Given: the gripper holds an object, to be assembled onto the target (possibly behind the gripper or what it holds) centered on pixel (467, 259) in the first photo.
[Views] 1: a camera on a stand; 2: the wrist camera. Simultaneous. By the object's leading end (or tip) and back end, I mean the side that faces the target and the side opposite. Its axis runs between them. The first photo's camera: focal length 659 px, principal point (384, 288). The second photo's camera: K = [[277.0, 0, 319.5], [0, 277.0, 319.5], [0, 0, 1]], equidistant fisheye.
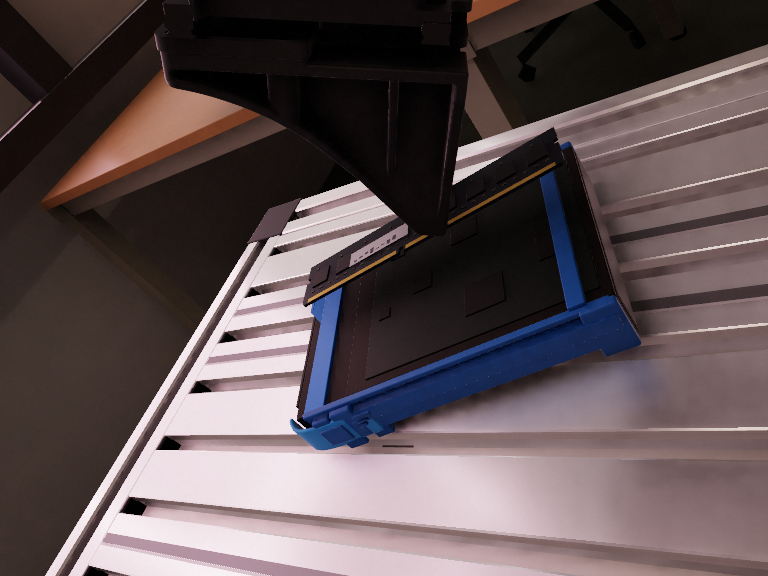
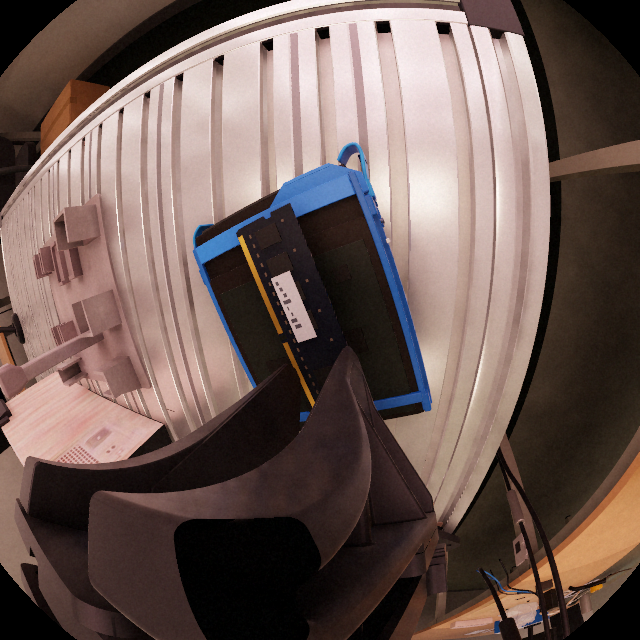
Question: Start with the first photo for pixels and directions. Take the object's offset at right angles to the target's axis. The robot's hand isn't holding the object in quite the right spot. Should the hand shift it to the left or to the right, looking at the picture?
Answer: It should shift it to the right.

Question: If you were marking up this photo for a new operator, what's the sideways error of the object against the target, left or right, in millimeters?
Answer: Left, 6.1 mm

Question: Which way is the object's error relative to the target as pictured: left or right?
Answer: Left

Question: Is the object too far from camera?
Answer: Yes

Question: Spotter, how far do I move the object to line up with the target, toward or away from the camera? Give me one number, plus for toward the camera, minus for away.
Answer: +14.3 mm

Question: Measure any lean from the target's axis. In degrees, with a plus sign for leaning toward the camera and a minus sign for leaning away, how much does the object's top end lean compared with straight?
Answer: -3°

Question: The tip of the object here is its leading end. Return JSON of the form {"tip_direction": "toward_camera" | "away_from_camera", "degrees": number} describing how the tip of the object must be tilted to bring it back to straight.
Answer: {"tip_direction": "away_from_camera", "degrees": 3}

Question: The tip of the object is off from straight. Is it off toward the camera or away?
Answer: toward

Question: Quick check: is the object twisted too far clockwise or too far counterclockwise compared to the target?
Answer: counterclockwise

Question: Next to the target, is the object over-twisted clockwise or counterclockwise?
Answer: counterclockwise
